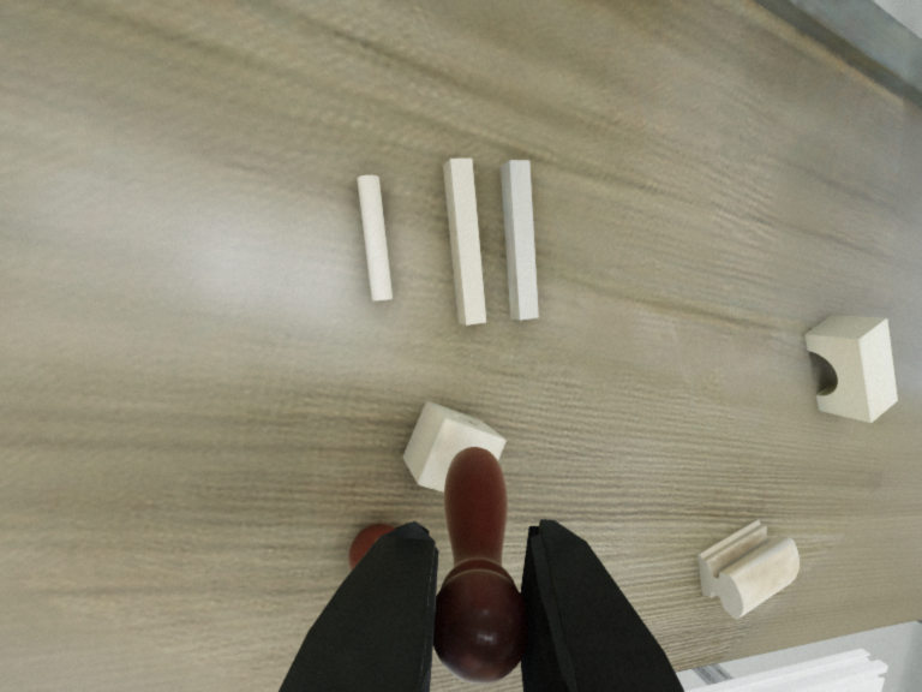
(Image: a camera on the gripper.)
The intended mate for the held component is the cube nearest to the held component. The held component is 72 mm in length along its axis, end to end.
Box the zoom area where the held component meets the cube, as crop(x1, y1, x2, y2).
crop(230, 170, 680, 620)
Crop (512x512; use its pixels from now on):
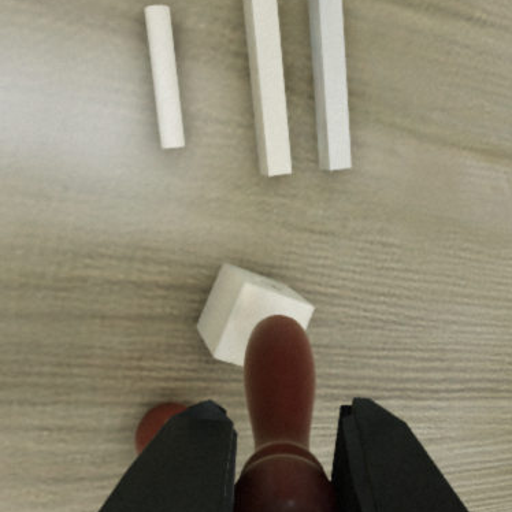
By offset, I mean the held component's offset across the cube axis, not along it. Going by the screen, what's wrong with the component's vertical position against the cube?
It's high
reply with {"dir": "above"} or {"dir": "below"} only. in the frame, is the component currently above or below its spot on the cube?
{"dir": "above"}
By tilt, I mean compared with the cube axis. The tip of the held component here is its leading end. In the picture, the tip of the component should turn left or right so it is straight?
left
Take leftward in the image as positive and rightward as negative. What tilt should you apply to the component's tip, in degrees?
21.4°
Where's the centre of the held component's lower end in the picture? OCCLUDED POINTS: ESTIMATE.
[278, 340]
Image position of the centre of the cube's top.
[266, 332]
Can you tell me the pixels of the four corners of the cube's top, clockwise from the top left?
[246, 282], [316, 307], [286, 379], [213, 359]
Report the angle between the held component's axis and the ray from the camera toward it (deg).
24.9
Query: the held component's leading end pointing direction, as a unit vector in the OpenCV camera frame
[0.02, -0.14, 0.99]
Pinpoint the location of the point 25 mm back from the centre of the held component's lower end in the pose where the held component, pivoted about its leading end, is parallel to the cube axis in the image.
[317, 382]
